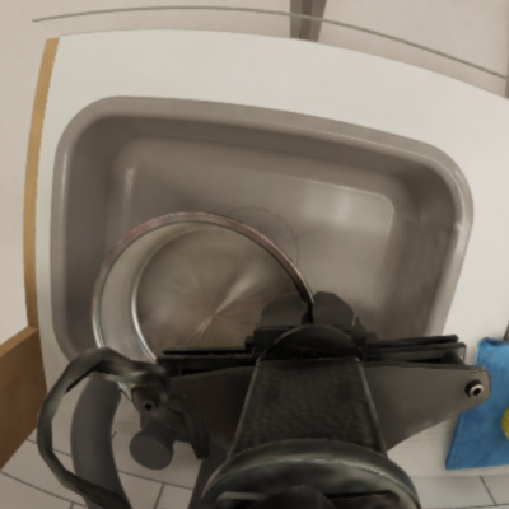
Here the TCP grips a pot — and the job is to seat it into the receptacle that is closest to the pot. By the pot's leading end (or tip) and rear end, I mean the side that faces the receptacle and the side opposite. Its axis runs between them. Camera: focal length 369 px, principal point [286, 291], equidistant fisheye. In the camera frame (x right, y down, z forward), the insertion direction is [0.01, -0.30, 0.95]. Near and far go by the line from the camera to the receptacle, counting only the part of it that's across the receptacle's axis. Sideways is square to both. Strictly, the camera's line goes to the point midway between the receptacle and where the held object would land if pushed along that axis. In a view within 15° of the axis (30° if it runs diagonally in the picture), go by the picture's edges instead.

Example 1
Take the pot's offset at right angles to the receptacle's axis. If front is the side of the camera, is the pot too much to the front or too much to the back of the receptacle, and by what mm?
Too much to the back, 11.5 mm.

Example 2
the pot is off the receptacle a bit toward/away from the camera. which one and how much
away, 11.5 mm

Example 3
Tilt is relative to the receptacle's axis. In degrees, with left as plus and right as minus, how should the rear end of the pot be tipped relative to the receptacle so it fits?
-5°

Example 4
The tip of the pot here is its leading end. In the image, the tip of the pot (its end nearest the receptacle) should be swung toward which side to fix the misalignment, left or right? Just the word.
left
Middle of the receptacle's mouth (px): [241, 277]
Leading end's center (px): [214, 314]
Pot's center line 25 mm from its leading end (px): [198, 334]
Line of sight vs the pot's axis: 24 deg
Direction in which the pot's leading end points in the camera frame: [0.08, -0.26, 0.96]
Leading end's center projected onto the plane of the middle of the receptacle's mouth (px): [225, 292]
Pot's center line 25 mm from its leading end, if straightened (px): [202, 337]
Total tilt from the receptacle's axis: 5 deg
